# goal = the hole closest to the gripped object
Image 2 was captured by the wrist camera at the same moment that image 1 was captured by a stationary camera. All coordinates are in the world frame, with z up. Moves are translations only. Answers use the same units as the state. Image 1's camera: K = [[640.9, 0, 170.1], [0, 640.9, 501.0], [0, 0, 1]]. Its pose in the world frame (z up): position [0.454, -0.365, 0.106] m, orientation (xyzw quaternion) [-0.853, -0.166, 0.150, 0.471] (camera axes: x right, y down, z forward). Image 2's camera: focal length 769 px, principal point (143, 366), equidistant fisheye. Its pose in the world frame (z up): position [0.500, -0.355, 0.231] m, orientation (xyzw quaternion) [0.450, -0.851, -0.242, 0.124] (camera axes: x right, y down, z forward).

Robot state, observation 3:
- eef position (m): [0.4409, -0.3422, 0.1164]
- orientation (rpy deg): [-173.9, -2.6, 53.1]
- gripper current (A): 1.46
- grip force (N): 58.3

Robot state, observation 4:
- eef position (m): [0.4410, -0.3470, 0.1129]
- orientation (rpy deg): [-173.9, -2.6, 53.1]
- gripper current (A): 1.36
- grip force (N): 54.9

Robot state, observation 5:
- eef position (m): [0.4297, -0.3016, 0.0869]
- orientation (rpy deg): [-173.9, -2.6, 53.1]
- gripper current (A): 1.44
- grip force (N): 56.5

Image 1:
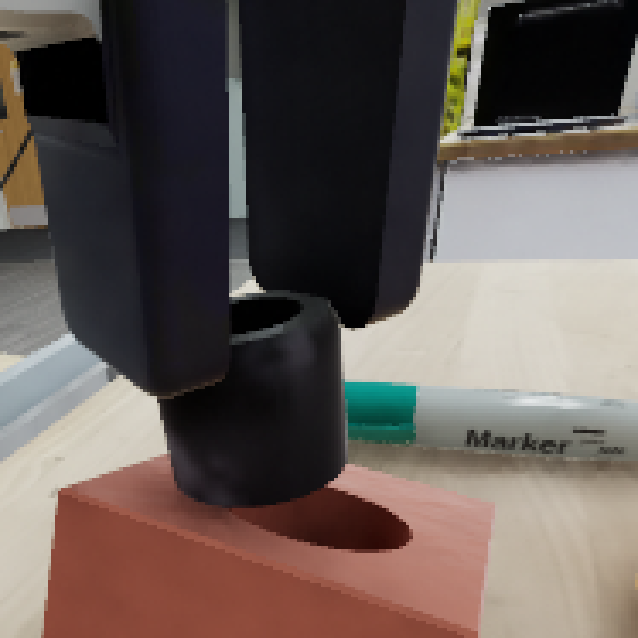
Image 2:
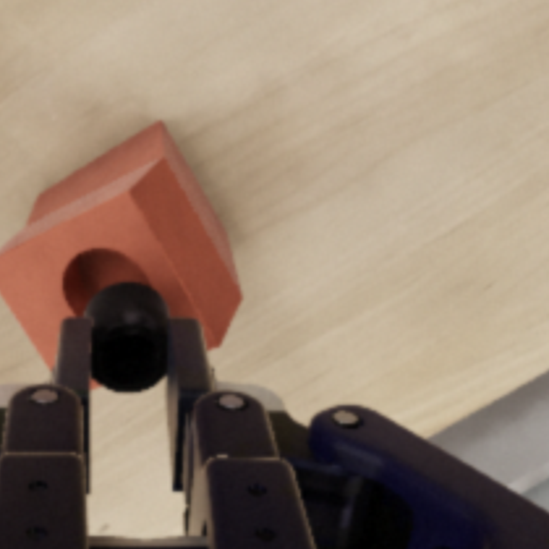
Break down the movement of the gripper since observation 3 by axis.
[-0.0112, 0.0406, -0.0295]
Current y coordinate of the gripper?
-0.3016 m
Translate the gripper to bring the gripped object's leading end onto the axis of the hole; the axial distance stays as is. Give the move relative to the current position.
[0.0066, 0.0034, -0.0020]
